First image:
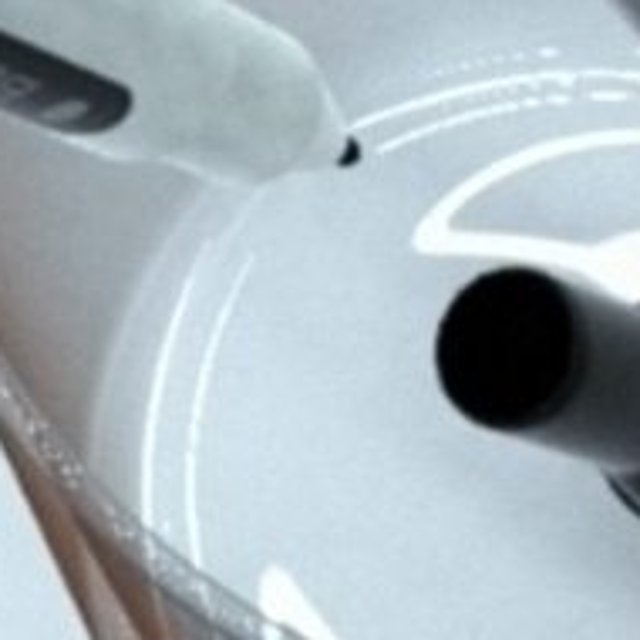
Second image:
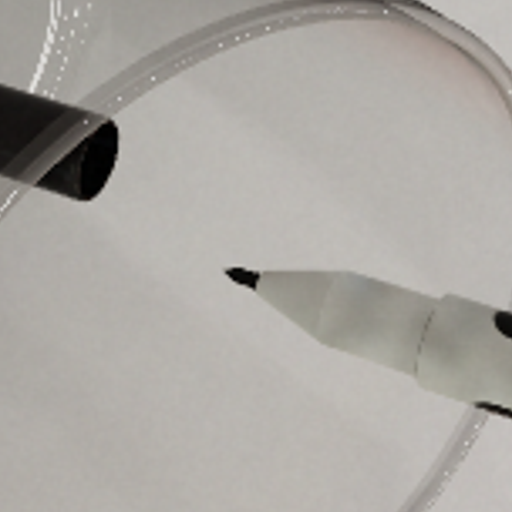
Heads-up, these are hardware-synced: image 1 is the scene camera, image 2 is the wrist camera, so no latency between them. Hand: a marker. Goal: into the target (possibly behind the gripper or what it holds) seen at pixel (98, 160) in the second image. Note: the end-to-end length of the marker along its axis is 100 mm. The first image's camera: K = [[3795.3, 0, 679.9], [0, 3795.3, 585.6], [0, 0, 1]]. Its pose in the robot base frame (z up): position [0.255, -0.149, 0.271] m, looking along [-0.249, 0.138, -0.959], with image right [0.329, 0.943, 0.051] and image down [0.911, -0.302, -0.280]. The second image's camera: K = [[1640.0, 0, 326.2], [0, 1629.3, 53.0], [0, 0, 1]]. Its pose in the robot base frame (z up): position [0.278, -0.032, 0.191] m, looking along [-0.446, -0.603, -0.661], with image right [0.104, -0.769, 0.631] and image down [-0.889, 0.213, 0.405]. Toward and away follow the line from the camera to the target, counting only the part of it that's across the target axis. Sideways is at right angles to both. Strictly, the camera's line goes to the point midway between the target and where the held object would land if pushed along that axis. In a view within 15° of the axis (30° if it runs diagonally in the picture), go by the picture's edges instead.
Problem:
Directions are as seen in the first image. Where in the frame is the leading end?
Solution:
[361, 159]
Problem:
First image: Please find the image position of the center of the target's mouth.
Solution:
[506, 346]
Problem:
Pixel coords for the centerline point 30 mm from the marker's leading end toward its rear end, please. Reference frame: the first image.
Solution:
[100, 37]
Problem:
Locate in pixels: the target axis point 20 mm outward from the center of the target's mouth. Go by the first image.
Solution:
[344, 289]
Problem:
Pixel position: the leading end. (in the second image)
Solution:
[221, 269]
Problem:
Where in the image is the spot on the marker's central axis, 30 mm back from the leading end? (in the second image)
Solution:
[472, 352]
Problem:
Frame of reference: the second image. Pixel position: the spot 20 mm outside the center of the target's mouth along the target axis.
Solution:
[257, 209]
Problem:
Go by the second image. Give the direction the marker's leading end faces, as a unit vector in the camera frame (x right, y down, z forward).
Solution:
[-0.90, -0.24, 0.35]
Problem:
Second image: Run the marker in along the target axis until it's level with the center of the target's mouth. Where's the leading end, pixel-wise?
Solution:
[85, 225]
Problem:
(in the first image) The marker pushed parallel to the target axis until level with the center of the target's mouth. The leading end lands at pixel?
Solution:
[500, 217]
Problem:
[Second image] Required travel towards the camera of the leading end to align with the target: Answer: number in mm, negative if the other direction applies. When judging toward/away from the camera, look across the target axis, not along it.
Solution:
2.3
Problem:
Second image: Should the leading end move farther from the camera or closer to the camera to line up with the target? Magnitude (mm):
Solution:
Closer, 2.3 mm
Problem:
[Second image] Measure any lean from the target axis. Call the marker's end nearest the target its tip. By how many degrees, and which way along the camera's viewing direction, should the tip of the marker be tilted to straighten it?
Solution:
4° toward the camera
